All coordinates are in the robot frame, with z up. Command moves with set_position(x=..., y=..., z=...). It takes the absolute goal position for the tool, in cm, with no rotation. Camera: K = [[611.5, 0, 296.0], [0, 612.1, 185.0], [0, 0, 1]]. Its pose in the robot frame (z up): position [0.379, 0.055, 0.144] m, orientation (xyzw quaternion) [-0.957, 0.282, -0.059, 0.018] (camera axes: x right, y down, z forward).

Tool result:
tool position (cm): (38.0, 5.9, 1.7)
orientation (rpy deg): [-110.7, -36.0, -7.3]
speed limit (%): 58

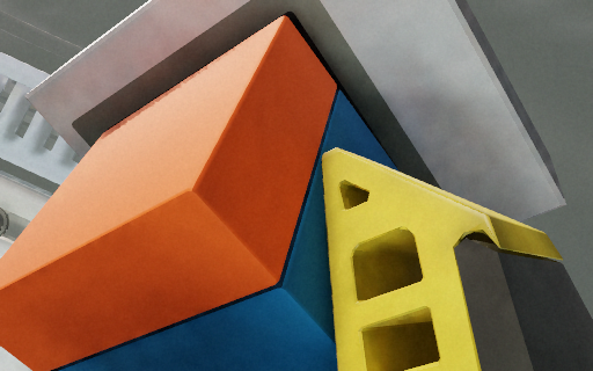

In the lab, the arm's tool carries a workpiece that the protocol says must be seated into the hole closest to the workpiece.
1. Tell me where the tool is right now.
(38.0, 5.9, 1.7)
